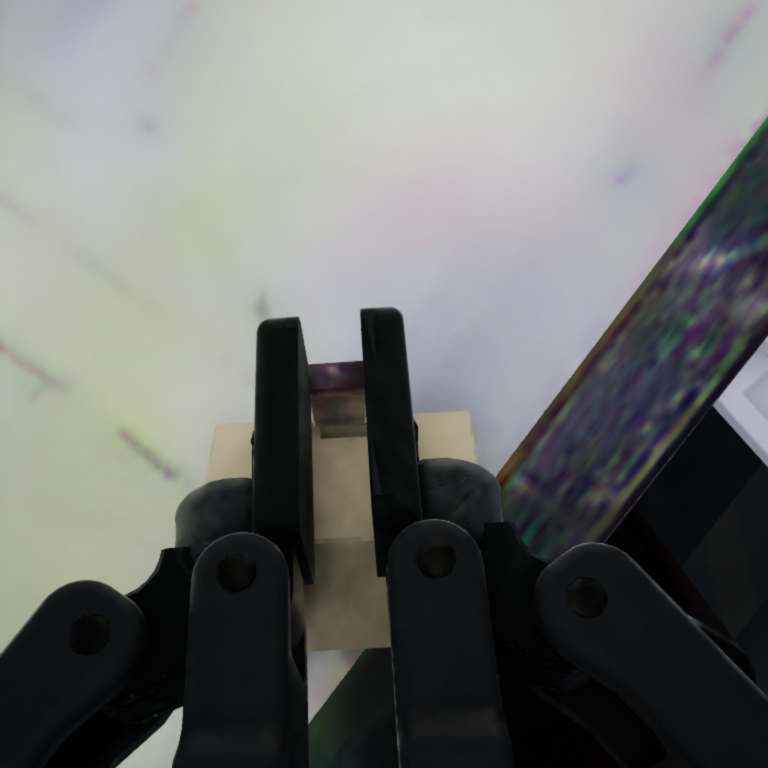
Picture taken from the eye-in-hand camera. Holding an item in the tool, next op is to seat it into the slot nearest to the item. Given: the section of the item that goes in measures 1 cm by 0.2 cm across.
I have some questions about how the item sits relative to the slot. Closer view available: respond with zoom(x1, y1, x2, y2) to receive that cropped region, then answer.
zoom(220, 290, 430, 500)
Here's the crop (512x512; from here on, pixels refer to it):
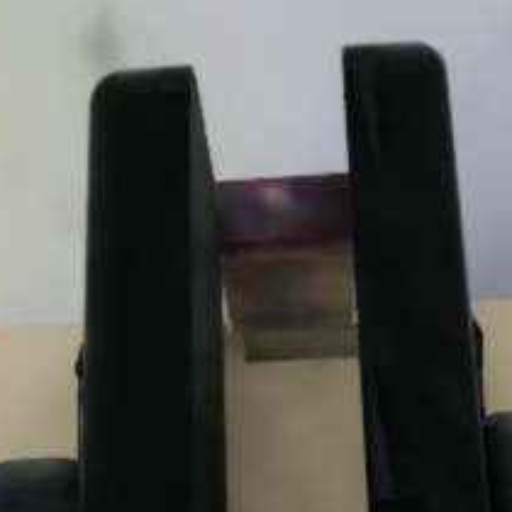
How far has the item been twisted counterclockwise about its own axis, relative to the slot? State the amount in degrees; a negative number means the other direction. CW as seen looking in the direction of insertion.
2.6
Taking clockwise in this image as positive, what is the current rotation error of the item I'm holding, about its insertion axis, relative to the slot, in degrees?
-2.6°
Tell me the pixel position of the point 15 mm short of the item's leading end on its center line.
(285,233)
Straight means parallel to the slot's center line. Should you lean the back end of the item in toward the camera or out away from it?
away
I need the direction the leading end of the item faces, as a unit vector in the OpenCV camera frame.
[-0.01, 0.47, 0.88]
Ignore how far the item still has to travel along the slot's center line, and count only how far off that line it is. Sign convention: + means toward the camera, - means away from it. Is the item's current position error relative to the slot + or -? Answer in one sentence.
The error is -.
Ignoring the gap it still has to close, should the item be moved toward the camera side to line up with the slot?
Yes
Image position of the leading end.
(292,321)
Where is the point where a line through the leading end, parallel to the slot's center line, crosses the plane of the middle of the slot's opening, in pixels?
(293,328)
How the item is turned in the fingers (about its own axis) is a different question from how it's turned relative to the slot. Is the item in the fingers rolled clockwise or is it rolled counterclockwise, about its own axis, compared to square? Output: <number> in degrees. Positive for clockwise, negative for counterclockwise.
-1.2
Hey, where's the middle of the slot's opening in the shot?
(315,344)
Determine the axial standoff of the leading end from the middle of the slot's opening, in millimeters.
1
